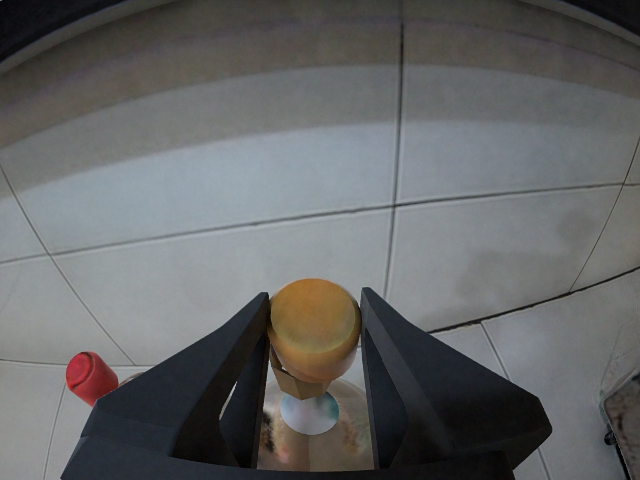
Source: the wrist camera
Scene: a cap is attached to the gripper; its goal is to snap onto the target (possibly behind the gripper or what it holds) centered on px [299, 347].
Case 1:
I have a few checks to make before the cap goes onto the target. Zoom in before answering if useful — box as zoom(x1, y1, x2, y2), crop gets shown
zoom(240, 270, 410, 440)
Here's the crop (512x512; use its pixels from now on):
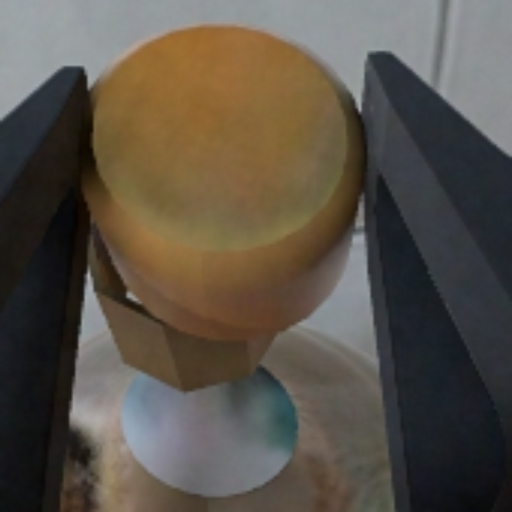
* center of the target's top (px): [177, 234]
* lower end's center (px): [229, 224]
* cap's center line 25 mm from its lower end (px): [233, 146]
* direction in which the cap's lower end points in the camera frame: [-0.03, 0.64, 0.77]
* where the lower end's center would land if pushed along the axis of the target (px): [231, 237]
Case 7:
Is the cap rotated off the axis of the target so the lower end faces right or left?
left
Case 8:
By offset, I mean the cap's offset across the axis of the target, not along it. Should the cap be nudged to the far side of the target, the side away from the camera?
Yes
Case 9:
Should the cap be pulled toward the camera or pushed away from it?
pushed
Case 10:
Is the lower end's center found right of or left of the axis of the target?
right
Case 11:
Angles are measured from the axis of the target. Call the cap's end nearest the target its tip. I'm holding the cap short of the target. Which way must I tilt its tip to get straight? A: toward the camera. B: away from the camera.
A
